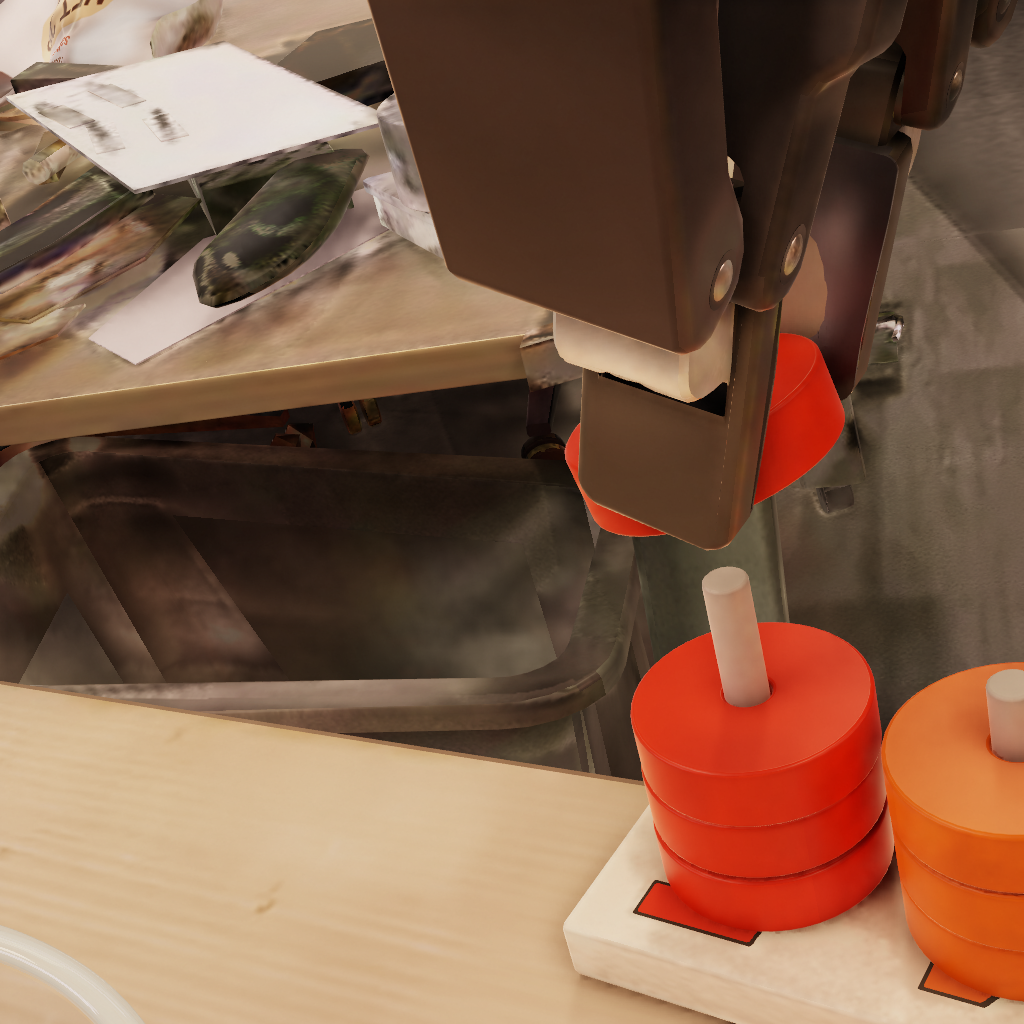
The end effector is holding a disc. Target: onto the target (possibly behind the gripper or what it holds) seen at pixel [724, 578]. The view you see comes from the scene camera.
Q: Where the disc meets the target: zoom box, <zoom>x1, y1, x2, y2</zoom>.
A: <zoom>450, 330, 900, 780</zoom>
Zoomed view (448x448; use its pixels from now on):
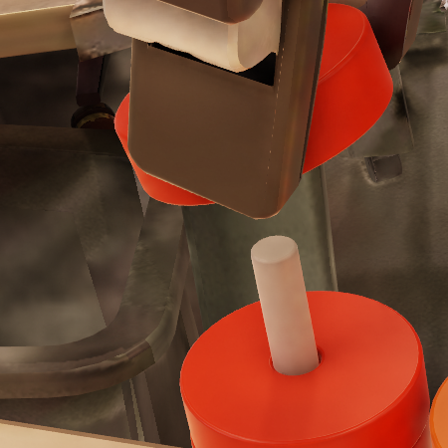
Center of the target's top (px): (273, 247)
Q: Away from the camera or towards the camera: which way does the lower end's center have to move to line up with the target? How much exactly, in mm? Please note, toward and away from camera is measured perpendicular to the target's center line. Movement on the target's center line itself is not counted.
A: Away, 3.0 mm
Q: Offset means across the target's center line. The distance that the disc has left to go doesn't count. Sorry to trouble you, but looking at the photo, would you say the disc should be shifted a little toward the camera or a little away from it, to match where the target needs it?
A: away
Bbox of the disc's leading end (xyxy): [143, 64, 394, 207]
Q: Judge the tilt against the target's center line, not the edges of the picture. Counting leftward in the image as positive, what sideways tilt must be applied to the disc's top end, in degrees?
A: -12°
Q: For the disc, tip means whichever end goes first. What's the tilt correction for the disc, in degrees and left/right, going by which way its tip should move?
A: 12° left
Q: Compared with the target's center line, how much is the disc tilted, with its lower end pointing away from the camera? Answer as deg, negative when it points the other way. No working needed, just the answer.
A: -7
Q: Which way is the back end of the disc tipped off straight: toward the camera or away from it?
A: The back end is tipped away from the camera.
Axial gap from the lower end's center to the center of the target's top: 20.6 mm
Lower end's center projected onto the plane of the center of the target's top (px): (289, 256)
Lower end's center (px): (265, 133)
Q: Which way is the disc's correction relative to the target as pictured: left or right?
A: Left
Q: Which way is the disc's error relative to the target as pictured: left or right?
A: Right
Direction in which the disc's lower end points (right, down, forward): [0.42, 0.84, 0.35]
